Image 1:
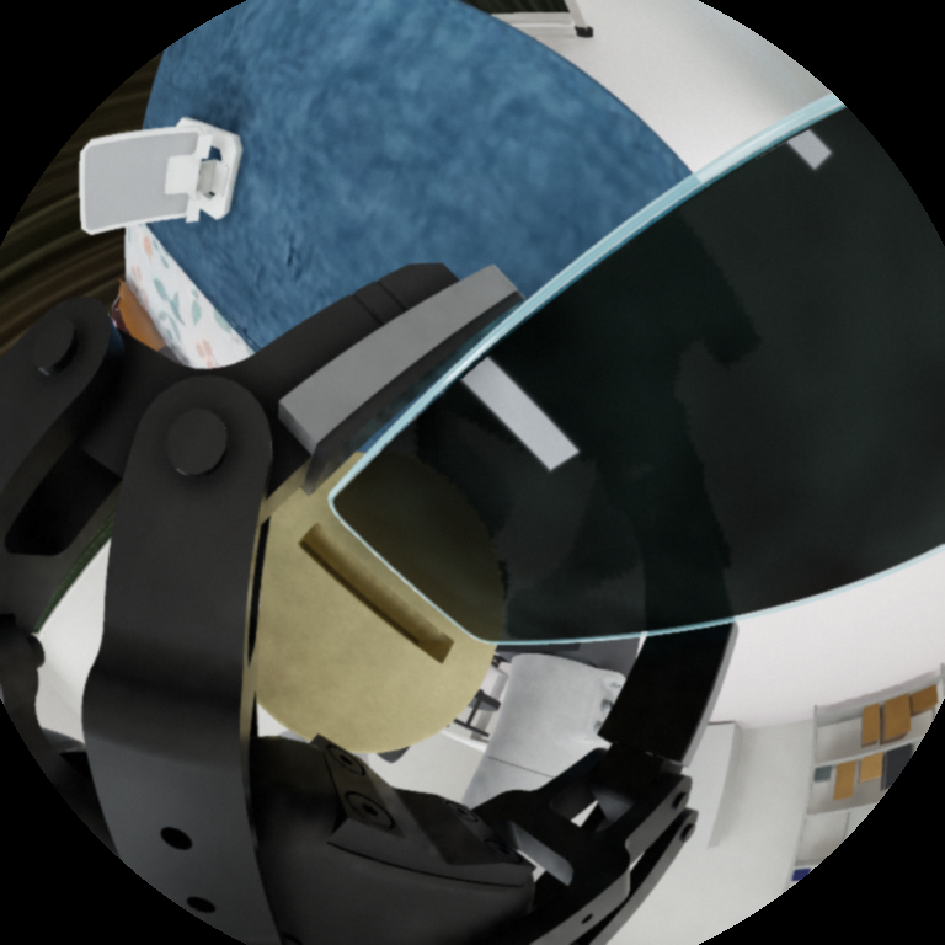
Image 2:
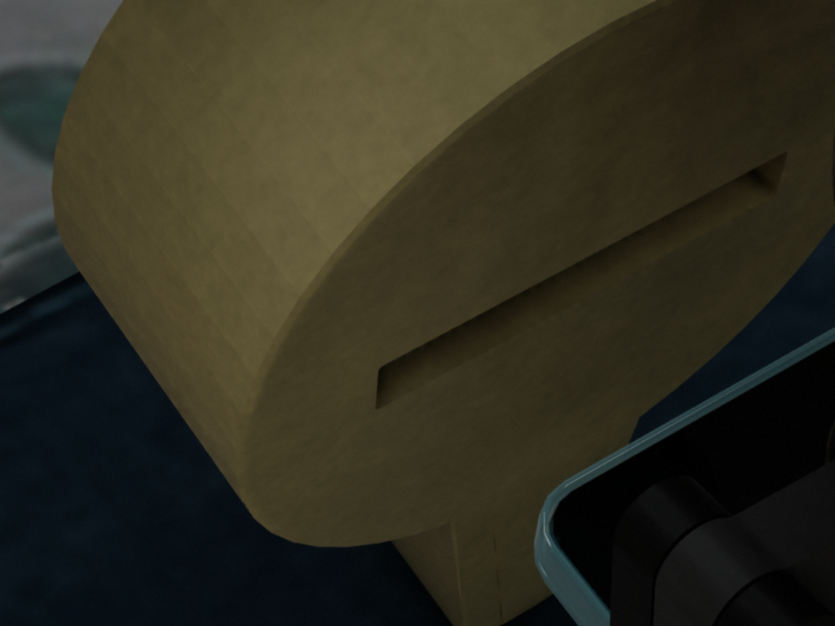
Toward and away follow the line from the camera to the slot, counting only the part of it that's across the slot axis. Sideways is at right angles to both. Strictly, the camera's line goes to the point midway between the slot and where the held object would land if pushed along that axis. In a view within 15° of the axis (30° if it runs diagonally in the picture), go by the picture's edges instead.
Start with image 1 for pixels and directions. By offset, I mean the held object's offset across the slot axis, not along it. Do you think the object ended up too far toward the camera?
No

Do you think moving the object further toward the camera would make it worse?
No

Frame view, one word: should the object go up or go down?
down

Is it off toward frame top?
Yes
